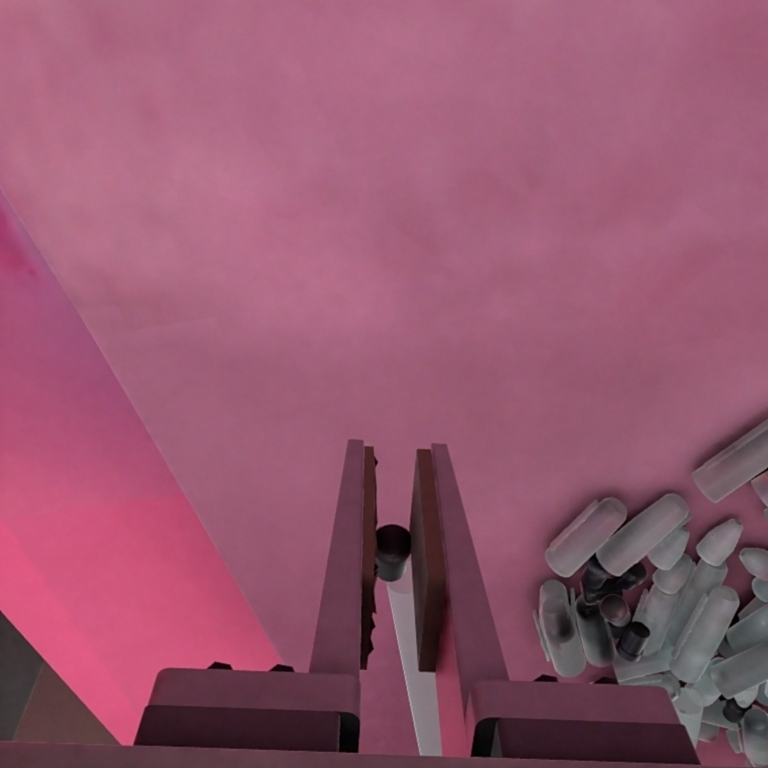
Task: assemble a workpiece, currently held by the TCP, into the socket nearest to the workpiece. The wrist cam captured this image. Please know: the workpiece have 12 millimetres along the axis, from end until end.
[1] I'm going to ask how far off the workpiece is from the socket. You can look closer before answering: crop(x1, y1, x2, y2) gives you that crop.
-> crop(340, 490, 460, 610)
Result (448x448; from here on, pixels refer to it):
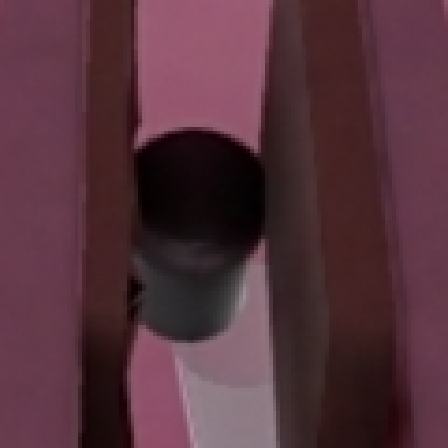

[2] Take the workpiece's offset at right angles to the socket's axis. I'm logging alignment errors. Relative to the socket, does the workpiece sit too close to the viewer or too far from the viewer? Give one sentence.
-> It sits too far from the viewer.

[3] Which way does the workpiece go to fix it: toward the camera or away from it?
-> Toward the camera, 0.9 mm.

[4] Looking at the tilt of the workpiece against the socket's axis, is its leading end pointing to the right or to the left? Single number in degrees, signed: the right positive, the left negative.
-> -8

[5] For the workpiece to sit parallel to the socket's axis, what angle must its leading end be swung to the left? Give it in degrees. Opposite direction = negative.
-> -8

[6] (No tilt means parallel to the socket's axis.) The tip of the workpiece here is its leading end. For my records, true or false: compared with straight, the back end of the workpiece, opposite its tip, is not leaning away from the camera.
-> True

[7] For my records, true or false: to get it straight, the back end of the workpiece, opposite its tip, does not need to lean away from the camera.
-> False
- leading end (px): (185, 290)
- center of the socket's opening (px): (250, 324)
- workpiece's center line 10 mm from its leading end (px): (194, 199)
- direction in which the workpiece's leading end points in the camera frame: [-0.04, 0.68, 0.74]
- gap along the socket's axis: 3.0 mm
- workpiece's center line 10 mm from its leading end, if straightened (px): (163, 171)
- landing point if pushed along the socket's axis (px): (192, 324)
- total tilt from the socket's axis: 16°
